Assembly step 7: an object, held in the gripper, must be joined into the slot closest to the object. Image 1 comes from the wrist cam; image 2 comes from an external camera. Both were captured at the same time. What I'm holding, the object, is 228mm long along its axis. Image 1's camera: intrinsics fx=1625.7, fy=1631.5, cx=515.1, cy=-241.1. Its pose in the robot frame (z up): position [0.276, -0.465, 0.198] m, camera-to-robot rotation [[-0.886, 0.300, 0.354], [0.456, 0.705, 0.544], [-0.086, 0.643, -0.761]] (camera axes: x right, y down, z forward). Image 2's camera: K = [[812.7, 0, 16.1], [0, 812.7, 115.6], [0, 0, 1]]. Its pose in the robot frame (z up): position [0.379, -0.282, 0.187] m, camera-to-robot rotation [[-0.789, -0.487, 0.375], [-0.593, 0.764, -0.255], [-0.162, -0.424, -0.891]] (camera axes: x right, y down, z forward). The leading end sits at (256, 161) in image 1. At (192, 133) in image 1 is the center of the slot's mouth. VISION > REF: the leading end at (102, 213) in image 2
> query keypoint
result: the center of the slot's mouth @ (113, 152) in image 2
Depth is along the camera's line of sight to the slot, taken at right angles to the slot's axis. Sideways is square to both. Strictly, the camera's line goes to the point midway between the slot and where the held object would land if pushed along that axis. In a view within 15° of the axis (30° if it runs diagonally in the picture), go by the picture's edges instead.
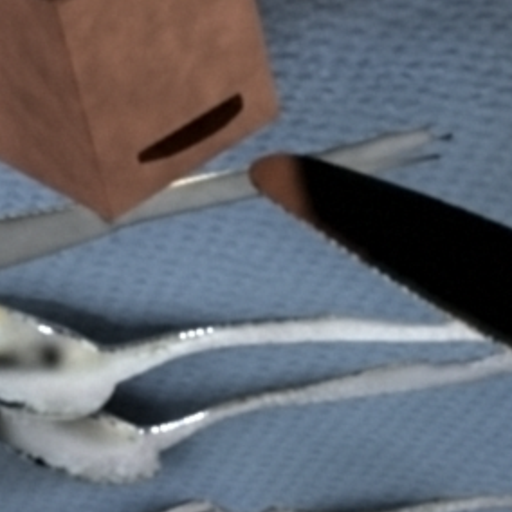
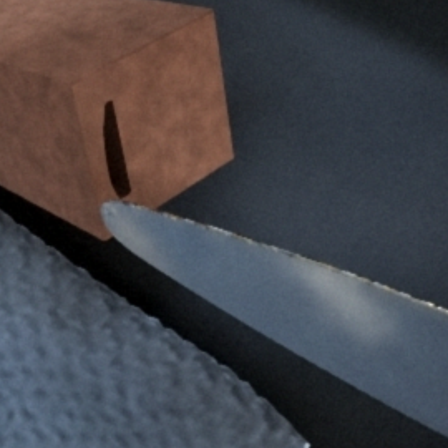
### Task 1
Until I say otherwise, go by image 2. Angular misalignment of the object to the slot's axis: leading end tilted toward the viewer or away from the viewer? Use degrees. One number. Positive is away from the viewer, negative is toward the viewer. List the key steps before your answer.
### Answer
If it were straight, the object would be seen about 46° from end-on
It's seen about 44° from end-on
Its back end leans 46 - 44 = 2° toward the viewer, so its leading end points away from the viewer
=> 2

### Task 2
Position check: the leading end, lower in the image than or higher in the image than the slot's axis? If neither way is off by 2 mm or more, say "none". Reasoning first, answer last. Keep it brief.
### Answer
Leading end at (102, 213), slot at (113, 152)
Gap along the axis ≈ 3.7 mm
Pushed straight in, it lands at (88, 206)
Its miss has a component of 60.0 px toward the bottom of the picture
Scale that way ≈ 5.9 px/mm
Offset = 60.0 / 5.9 = 10.2 mm
=> Lower
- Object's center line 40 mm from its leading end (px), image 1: (447, 253)
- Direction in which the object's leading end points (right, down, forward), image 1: [-0.72, -0.13, 0.68]
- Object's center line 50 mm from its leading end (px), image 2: (374, 349)
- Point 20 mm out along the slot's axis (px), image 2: (201, 186)
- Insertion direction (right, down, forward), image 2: [-0.56, -0.22, 0.80]
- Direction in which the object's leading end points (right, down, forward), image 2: [-0.55, -0.22, 0.81]
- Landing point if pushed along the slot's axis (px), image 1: (241, 154)

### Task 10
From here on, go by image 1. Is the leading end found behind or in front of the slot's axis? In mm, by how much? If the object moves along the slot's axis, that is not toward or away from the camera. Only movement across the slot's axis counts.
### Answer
Behind, 10.2 mm

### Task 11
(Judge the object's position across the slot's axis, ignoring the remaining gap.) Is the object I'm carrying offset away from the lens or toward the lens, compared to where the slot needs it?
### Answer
It's offset away from the lens.
